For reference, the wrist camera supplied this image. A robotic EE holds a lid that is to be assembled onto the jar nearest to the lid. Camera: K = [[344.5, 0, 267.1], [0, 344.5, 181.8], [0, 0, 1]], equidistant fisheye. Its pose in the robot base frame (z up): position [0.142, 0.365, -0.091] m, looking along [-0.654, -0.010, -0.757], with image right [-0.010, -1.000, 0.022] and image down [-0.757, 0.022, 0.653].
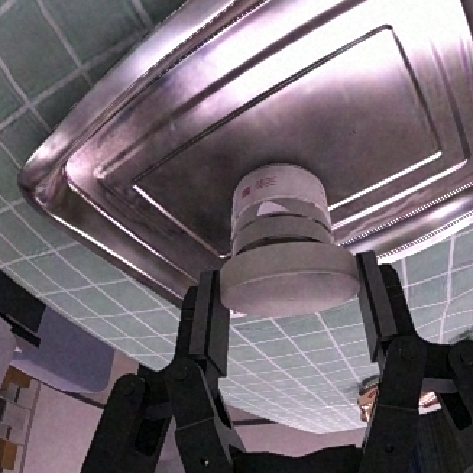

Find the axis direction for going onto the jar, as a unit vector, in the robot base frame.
[0.00, 0.00, -1.00]
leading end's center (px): (288, 271)

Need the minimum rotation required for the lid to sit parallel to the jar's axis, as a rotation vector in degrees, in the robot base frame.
[-2, 13, 0]

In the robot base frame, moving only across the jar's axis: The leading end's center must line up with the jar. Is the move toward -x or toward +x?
-x

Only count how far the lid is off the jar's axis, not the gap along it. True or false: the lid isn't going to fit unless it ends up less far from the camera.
False

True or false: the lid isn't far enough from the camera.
True
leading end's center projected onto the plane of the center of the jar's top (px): (286, 249)
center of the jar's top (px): (284, 267)
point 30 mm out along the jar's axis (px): (287, 329)
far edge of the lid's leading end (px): (289, 292)

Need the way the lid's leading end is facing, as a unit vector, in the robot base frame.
[0.22, 0.04, -0.97]

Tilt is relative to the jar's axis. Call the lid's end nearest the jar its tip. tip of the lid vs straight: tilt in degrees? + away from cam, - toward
-12.8°

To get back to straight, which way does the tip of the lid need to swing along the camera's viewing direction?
Away from the camera
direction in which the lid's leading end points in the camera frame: [-0.06, -0.80, 0.59]
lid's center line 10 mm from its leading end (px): (290, 295)
